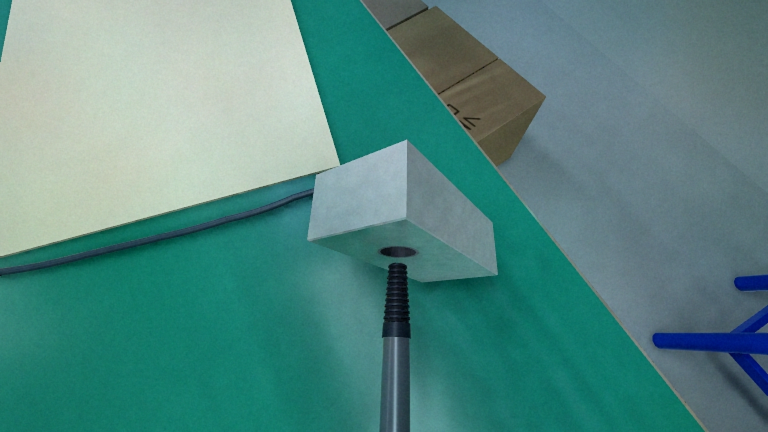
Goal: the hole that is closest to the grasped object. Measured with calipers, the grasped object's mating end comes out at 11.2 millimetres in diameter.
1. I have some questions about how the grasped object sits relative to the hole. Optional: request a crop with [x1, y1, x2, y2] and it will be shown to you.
[320, 200, 460, 340]
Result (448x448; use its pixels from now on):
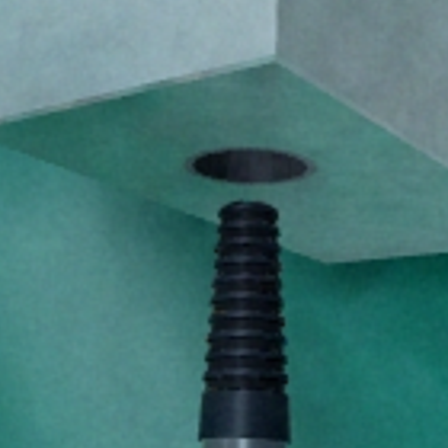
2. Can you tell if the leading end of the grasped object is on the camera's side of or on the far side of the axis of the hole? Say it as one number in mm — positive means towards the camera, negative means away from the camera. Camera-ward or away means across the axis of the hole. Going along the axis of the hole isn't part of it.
6.8
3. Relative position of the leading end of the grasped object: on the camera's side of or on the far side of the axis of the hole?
Camera's side
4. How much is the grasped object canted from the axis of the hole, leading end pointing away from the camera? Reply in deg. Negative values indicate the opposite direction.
3
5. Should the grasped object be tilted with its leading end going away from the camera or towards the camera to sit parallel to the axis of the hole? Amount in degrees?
Towards, 3°
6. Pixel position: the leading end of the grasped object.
(248,206)
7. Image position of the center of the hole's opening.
(249,167)
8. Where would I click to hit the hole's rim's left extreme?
(191,165)
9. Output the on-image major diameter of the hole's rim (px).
114 px
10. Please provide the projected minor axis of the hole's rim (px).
32 px
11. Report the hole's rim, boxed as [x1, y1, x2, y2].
[193, 150, 307, 182]
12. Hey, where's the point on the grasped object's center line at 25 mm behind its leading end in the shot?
(245,392)
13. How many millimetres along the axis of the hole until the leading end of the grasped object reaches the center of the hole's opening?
7.7 mm
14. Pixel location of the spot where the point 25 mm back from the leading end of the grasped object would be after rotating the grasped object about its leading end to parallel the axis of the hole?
(245,393)
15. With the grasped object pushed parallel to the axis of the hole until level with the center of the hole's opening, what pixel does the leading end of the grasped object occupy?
(249,153)
